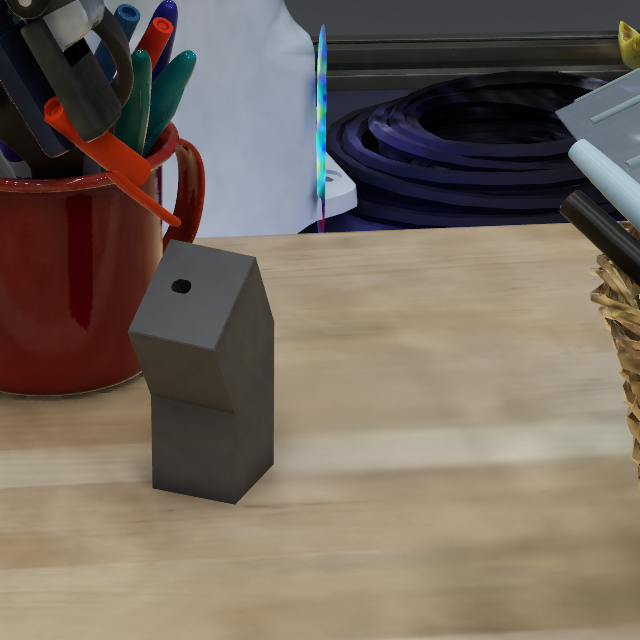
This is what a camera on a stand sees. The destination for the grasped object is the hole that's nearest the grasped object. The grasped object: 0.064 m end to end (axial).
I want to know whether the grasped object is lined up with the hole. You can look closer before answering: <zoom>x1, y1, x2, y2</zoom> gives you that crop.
<zoom>110, 120, 310, 320</zoom>
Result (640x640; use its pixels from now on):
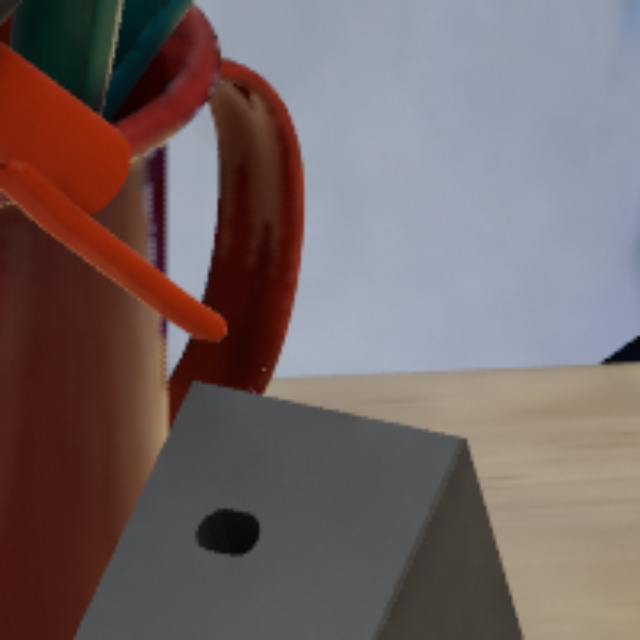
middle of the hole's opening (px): [228, 532]
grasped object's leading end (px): [217, 334]
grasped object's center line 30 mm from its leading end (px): [26, 189]
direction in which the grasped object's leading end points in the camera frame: [0.54, 0.41, 0.73]
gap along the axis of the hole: 22 mm
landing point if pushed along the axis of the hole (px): [261, 469]
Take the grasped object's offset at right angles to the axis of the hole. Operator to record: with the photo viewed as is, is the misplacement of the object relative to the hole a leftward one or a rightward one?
Rightward
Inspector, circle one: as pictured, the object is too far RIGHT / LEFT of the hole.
Right
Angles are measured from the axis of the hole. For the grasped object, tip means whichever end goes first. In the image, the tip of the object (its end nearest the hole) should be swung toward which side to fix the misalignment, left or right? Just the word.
left
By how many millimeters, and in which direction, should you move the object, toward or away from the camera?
6 mm toward the camera
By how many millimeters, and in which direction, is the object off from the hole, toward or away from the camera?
6 mm away from the camera
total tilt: 25°
